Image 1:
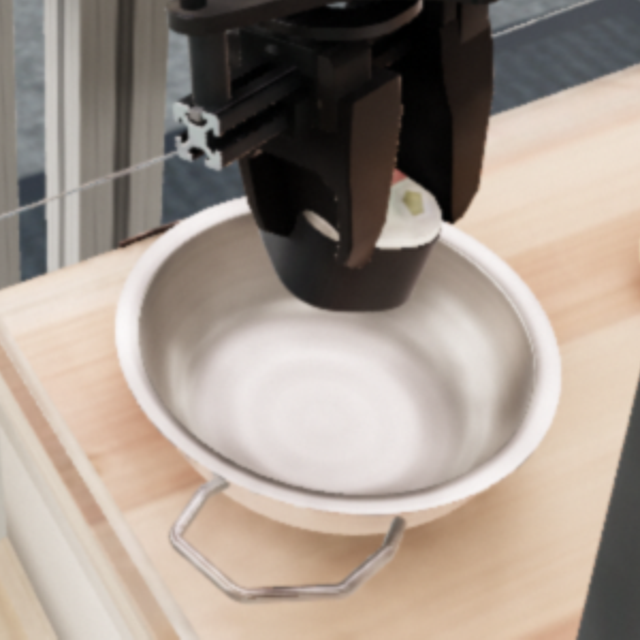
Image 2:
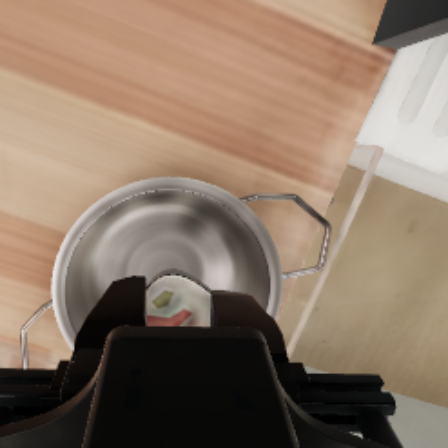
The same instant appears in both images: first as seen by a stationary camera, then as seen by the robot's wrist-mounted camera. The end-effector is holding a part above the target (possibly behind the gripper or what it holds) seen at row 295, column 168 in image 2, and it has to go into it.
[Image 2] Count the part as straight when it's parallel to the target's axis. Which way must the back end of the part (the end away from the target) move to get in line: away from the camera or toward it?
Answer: Away from the camera
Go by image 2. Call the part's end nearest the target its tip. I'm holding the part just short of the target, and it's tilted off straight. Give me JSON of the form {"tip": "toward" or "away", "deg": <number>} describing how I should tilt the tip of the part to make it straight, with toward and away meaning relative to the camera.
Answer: {"tip": "toward", "deg": 12}
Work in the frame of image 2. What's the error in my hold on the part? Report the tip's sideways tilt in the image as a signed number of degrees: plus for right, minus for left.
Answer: 2°
